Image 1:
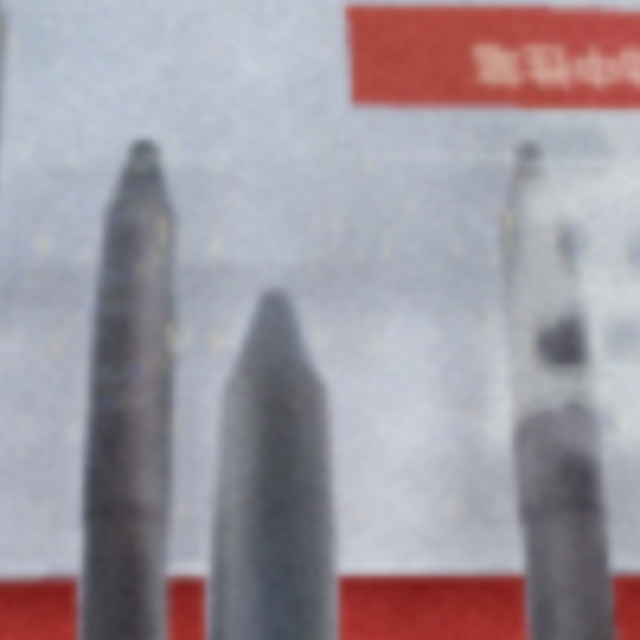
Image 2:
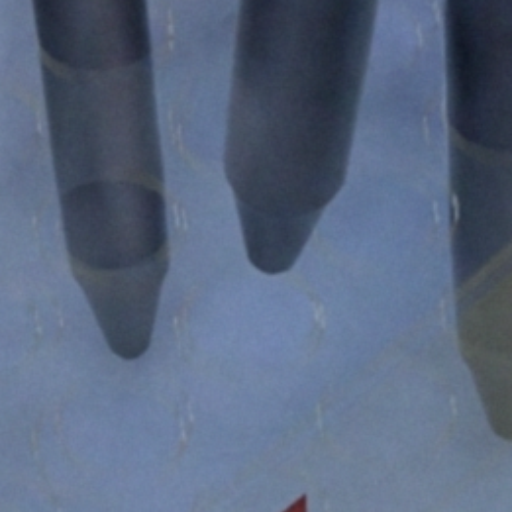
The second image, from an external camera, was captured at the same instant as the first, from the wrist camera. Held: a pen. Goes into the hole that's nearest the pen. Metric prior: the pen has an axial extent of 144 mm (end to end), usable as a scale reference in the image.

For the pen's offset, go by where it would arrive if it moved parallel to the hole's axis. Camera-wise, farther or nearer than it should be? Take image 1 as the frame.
Nearer
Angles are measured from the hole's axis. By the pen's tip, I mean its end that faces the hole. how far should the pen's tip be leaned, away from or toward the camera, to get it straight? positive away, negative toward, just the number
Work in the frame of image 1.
-7°
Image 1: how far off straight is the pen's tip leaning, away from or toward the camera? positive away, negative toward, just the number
+7°
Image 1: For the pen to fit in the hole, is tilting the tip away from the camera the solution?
No
